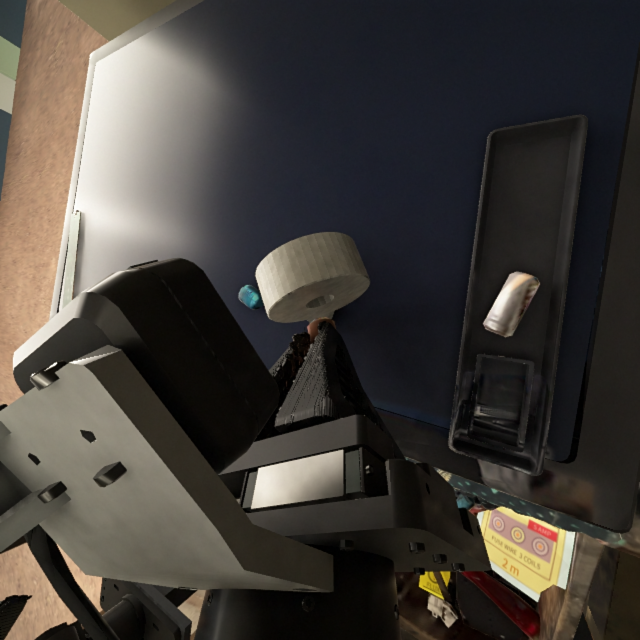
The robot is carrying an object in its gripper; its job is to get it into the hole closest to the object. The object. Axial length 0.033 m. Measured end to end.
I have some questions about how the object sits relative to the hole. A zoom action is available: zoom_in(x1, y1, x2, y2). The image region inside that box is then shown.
zoom_in(250, 250, 350, 350)
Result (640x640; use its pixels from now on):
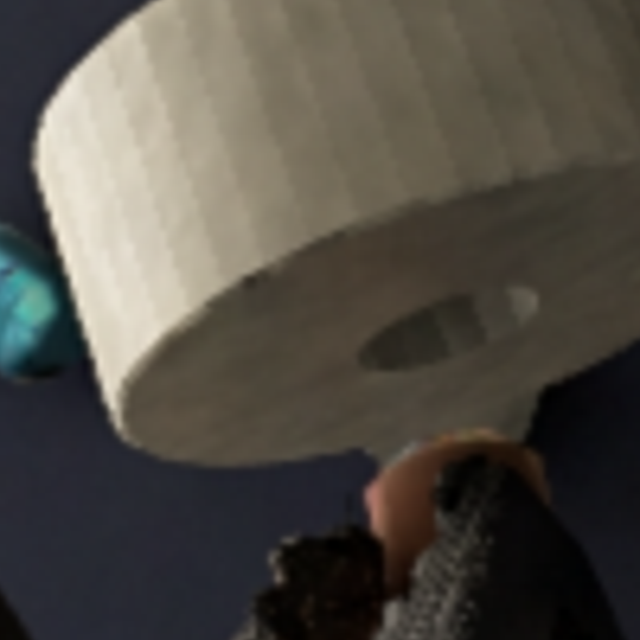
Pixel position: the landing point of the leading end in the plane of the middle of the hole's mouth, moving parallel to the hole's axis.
(414, 357)
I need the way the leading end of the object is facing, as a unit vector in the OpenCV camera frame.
[-0.20, -0.90, 0.39]
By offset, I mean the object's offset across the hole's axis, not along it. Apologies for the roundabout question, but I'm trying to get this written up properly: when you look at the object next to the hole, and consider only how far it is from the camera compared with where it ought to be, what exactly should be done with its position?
Move it closer to the camera
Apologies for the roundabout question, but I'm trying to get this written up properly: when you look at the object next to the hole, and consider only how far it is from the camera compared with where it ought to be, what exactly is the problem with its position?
It's too far from the camera
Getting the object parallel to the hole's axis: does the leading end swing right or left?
Left
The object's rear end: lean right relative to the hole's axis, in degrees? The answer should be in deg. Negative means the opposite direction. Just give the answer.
-6.4
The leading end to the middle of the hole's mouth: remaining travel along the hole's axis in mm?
10.1 mm
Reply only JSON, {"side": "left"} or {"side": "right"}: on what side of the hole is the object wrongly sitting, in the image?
{"side": "left"}
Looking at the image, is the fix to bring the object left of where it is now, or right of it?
The fix is to bring it right.
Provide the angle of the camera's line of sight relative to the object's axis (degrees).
67.3°
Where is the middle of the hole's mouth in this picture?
(448, 330)
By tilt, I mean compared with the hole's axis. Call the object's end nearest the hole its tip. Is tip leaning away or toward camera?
away
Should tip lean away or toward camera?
toward
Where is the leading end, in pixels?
(449, 456)
